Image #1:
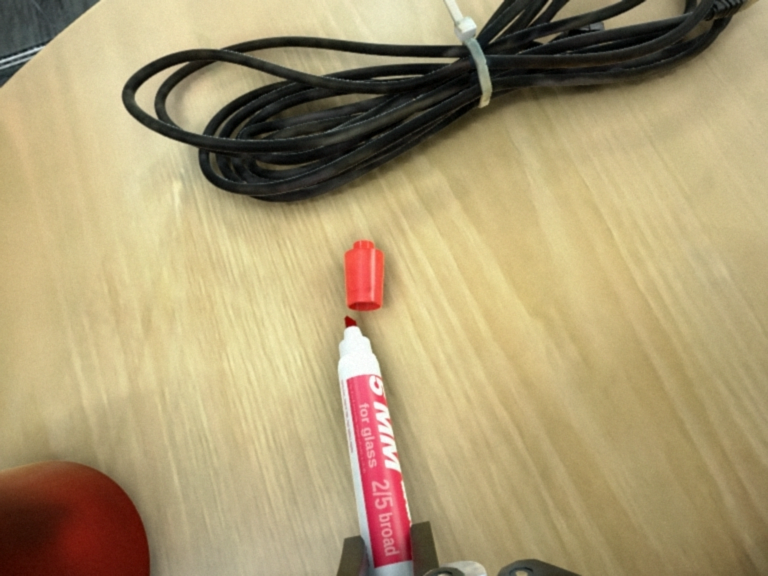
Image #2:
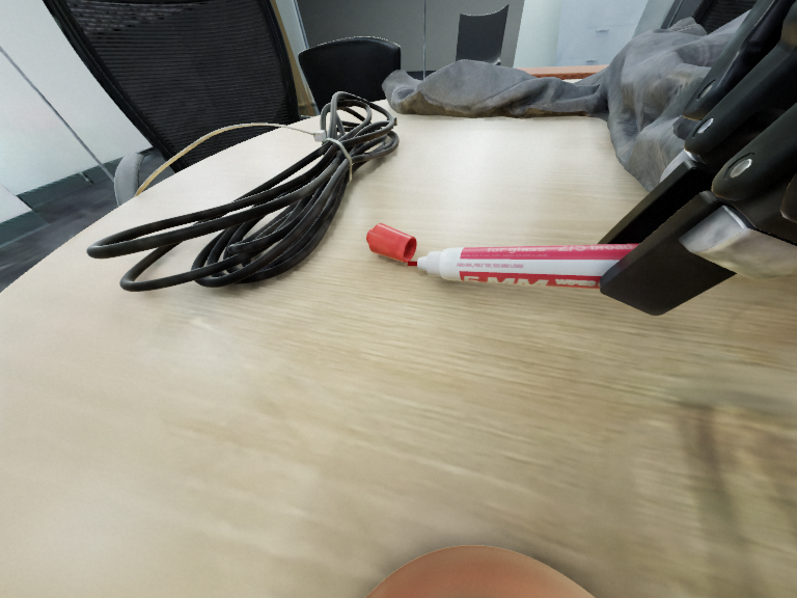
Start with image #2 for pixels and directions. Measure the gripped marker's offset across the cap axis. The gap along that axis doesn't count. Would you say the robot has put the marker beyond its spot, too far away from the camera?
No
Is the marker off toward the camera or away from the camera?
toward the camera
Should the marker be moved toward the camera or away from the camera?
away from the camera
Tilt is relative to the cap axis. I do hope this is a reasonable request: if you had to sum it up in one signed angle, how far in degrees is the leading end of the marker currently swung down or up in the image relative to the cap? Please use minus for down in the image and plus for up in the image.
-18°
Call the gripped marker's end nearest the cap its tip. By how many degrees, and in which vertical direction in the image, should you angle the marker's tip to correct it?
18° up
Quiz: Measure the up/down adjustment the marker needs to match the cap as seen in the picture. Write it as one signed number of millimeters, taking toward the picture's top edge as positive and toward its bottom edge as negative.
+7.2 mm
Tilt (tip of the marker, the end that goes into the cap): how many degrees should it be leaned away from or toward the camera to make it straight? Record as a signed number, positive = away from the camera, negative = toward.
-2°
